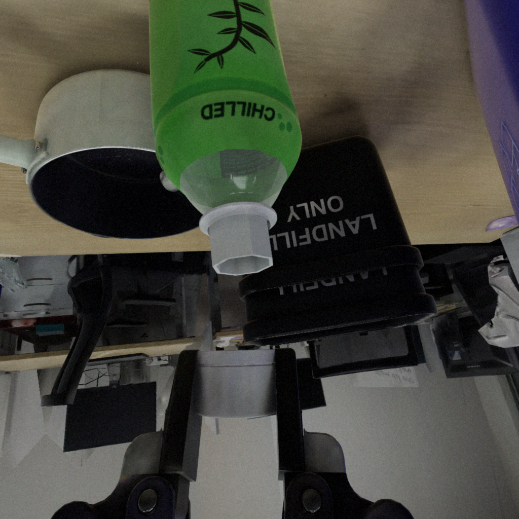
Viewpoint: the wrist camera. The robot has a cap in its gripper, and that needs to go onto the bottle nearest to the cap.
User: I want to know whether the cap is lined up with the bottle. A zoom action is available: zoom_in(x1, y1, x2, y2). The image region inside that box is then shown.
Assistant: zoom_in(100, 220, 350, 470)
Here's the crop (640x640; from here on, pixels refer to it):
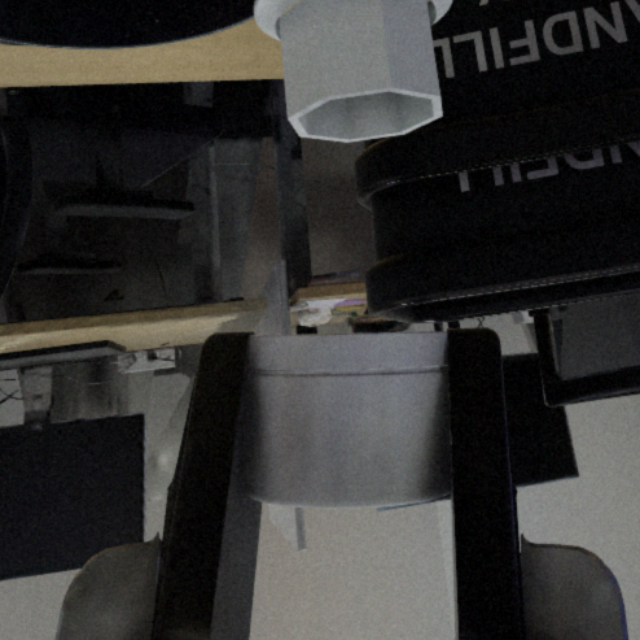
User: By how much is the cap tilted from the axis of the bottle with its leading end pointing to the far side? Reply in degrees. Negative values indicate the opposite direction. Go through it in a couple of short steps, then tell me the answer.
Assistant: If it were straight, the cap would be seen about 86° from end-on
It's seen about 89° from end-on
Its rear end leans 89 - 86 = 3° to the far side, so its leading end points to the near side
=> -3
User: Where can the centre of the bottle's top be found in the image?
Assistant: x=367, y=117
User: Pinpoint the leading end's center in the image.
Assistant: x=353, y=332
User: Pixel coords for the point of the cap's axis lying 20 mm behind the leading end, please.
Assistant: x=353, y=483
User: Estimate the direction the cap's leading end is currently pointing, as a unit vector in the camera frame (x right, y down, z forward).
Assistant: [-0.02, -0.96, 0.27]
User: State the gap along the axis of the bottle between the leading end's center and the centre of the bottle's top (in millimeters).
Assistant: 31.4 mm
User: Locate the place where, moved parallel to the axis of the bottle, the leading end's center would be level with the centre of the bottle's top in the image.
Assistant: x=332, y=126
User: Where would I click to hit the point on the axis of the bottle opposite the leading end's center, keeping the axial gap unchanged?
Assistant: x=391, y=326
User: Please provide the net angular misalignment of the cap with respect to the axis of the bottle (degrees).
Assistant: 7°
